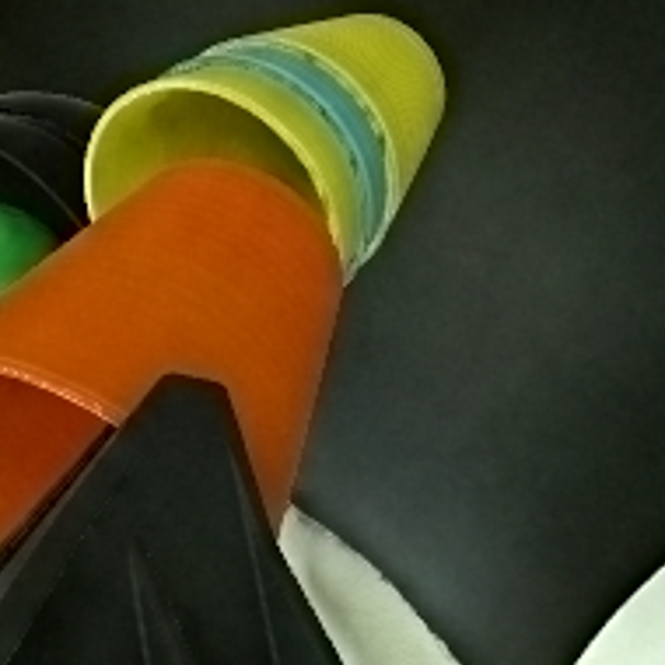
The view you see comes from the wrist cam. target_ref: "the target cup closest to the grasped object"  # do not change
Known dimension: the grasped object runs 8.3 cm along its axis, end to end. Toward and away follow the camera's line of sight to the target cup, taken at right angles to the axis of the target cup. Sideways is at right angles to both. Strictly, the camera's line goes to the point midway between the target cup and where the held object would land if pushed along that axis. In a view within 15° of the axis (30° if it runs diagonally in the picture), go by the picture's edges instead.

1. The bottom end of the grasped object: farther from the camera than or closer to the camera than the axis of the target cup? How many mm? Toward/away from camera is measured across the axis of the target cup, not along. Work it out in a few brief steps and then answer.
Leading end at [236, 253], target cup at [202, 222]
Gap along the axis ≈ 11.5 mm
Pushed straight in, it lands at [259, 232]
Its miss has a component of 37.1 px closer to the camera
Scale that way ≈ 2.95 px/mm
Offset = 37.1 / 2.95 = 12.6 mm
So: closer, 12.6 mm
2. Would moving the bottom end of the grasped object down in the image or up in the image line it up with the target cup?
up
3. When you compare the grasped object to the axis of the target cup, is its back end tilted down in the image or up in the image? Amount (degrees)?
down, 11°
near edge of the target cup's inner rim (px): [290, 146]
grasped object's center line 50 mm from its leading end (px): [141, 397]
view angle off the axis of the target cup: 42°
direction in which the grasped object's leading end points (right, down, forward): [0.42, -0.60, 0.68]
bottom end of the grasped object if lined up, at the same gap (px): [178, 242]
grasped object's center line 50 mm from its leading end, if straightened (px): [112, 362]
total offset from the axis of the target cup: 16.9 mm
